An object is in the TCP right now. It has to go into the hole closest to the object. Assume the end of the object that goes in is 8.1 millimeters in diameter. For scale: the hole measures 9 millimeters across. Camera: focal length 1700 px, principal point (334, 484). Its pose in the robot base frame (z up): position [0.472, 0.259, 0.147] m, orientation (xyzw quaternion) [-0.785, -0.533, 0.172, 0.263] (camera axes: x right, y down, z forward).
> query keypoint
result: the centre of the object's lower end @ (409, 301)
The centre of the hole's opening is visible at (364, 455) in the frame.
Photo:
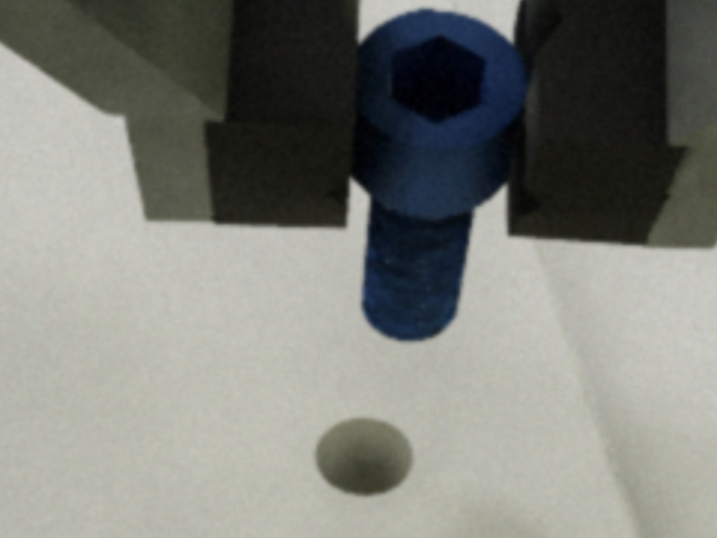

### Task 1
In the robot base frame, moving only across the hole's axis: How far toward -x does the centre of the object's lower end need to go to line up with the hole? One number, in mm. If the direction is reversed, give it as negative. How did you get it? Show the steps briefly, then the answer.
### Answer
Move to the right ≈ -3.3 mm, along [0.43, 0.90, 0.00]
Move away from the viewer ≈ -0.3 mm, along [-0.90, 0.43, 0.00]
x: -3.3 × 0.43 + -0.3 × -0.9 = -1.1 mm
Answer: 1.1

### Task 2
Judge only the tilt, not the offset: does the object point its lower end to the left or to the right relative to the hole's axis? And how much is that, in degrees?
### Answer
left, 2°

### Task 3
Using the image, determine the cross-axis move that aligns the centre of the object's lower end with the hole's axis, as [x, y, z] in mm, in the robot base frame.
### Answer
[-1.1, -3.1, 0.0]

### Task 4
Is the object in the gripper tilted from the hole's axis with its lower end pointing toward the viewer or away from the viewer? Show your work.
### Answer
If it were straight, the object would be seen about 43° from end-on
It's seen about 34° from end-on
Its rear end leans 43 - 34 = 9° toward the viewer, so its lower end points away from the viewer
Answer: away

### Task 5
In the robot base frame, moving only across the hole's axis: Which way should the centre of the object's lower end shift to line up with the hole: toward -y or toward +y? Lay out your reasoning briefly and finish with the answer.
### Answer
Move to the right ≈ -3.3 mm, along [0.43, 0.90, 0.00]
Move away from the viewer ≈ -0.3 mm, along [-0.90, 0.43, 0.00]
y: -3.3 × 0.9 + -0.3 × 0.43 = -3.1 mm
Answer: -y

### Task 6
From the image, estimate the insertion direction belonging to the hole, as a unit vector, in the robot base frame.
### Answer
[0.00, 0.00, -1.00]

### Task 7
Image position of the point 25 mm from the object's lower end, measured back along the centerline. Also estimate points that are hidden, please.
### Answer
(434, 105)

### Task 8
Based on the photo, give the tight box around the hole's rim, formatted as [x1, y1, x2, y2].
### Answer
[316, 417, 412, 494]

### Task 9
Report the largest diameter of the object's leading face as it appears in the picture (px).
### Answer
97 px

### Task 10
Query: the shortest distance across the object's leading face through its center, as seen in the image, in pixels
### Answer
80 px

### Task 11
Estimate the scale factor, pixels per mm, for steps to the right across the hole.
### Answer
10.7

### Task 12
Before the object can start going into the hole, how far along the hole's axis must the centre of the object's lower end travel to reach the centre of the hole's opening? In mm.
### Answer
21.0 mm

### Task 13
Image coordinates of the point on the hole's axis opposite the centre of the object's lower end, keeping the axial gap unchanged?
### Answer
(370, 302)

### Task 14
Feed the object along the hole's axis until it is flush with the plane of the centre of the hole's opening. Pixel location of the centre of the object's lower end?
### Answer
(399, 454)
